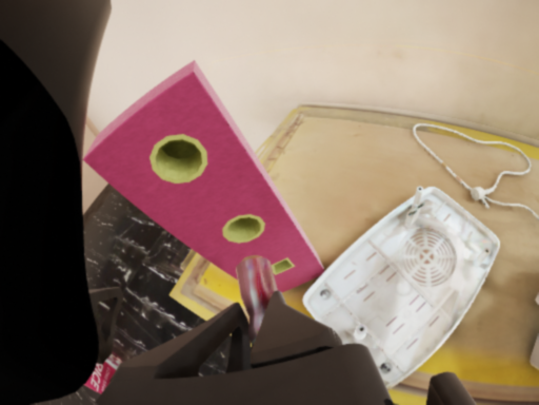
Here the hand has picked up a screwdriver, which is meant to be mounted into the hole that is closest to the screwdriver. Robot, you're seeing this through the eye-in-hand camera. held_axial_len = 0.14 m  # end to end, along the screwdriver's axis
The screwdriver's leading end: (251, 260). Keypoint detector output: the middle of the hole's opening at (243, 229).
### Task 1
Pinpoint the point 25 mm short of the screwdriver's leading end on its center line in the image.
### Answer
(260, 299)
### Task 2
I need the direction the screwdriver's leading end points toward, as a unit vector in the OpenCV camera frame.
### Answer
[-0.22, -0.75, 0.62]
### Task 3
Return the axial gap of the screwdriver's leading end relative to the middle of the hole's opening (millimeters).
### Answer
35.5 mm
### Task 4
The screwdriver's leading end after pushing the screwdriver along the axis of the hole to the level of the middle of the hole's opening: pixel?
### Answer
(241, 217)
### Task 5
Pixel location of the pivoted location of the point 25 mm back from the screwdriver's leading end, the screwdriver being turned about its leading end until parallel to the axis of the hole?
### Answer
(261, 297)
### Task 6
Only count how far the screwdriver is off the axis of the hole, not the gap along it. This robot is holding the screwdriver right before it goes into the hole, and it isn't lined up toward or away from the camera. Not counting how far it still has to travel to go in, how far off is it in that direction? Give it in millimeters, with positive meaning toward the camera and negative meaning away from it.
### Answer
+14.0 mm
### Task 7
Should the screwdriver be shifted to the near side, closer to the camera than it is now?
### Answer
No
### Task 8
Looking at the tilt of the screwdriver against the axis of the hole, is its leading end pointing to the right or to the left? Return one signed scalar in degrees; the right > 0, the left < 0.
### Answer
2
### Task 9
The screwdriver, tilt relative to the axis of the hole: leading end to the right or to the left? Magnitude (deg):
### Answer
right, 2°
